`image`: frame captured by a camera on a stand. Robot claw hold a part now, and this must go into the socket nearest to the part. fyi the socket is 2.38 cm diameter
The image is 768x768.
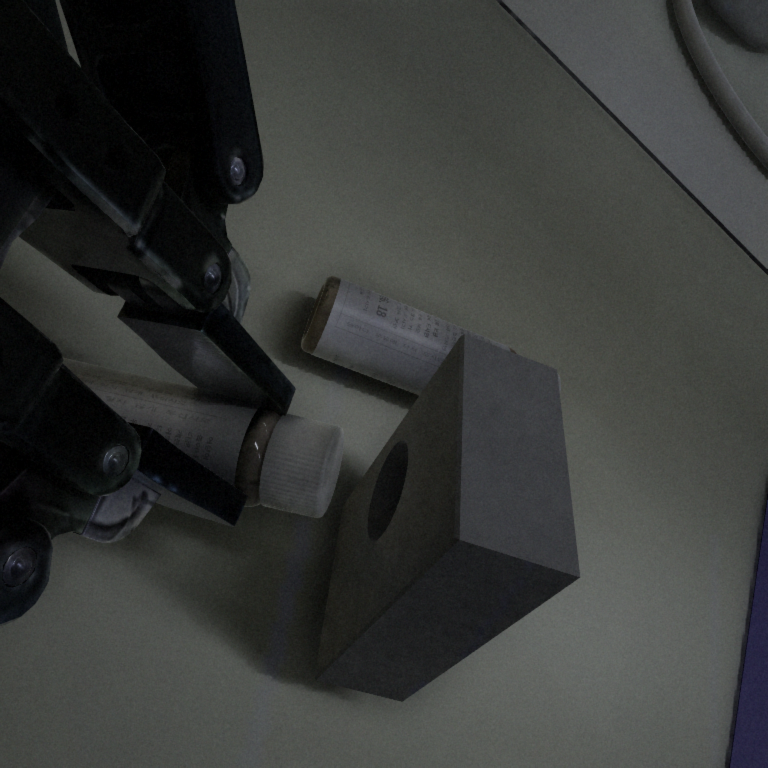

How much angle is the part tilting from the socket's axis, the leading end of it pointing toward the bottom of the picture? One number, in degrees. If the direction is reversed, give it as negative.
-5
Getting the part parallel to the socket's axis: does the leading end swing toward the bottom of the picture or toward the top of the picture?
down
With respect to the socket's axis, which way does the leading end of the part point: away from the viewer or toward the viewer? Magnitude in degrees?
toward, 19°
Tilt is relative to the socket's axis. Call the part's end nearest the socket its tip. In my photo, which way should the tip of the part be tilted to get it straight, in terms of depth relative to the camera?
Away from the camera
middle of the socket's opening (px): [387, 489]
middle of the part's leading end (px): [332, 472]
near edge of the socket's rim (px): [401, 494]
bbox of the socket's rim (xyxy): [367, 440, 408, 540]
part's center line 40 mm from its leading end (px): [166, 434]
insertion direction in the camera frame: [0.92, 0.33, 0.21]
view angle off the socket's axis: 75°
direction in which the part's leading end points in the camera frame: [0.97, 0.21, -0.11]
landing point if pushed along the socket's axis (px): [386, 490]
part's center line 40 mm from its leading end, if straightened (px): [156, 416]
